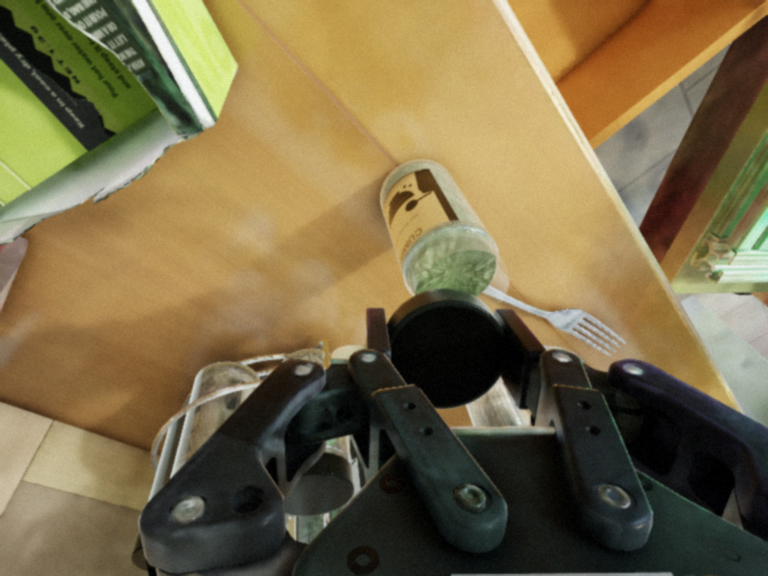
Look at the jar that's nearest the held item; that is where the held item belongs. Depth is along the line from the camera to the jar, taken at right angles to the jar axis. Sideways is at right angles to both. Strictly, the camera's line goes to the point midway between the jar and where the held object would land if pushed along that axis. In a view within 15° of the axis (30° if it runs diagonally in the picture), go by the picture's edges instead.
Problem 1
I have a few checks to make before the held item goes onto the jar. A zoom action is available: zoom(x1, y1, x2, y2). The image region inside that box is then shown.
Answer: zoom(340, 180, 600, 440)
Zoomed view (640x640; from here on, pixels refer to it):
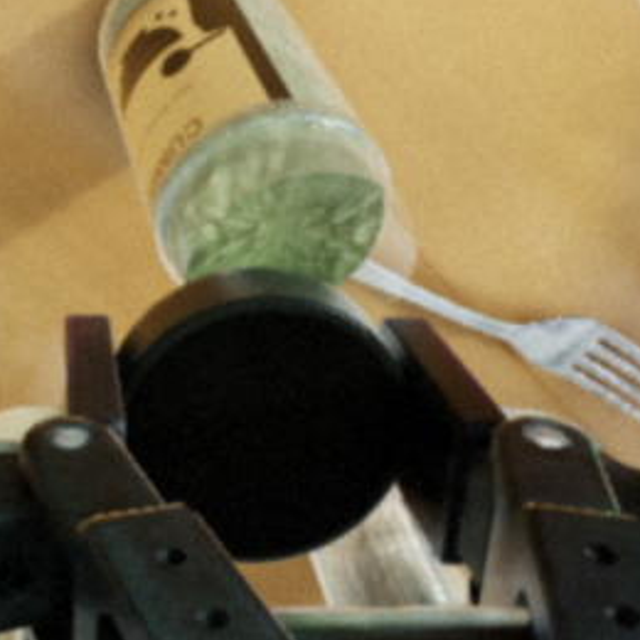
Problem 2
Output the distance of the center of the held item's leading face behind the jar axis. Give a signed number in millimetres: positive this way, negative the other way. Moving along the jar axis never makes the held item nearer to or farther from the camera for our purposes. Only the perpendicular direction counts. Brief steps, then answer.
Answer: Leading end at (248, 399), jar at (281, 230)
Gap along the axis ≈ 29.1 mm
Pushed straight on, it lands at (207, 284)
Its miss has a component of 21.3 px away from the viewer
Scale that way ≈ 4.28 px/mm
Offset = 21.3 / 4.28 = 5.0 mm
=> 5.0
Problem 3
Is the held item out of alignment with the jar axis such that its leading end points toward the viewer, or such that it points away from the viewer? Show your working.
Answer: Leading end at (248, 399)
10 mm back along its center line: (259, 431)
If it were straight, that would be at (265, 446)
The difference has a component of 13.7 px toward the viewer
At about 4.38 px/mm, that's 13.7 / 4.38 = 3.1 mm
Its back end leans asin(3.1 / 10) = 18° that way, so its leading end points away from the viewer
=> away
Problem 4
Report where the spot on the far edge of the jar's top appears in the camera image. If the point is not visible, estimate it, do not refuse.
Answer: (308, 302)
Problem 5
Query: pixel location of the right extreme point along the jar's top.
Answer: (382, 189)
